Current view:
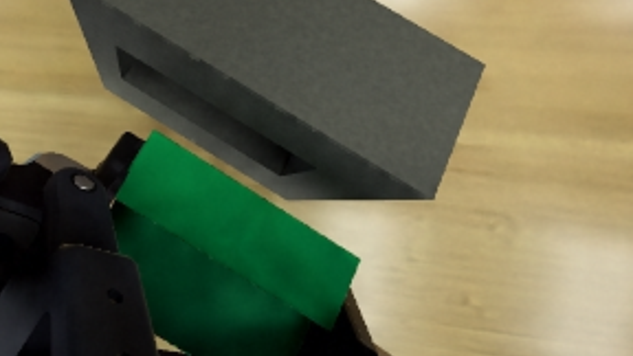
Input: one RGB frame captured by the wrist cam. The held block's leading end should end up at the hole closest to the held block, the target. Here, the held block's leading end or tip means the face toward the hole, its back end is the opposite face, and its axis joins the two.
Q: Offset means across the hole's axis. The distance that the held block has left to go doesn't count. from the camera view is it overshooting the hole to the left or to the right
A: to the right

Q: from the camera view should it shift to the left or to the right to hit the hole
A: to the left
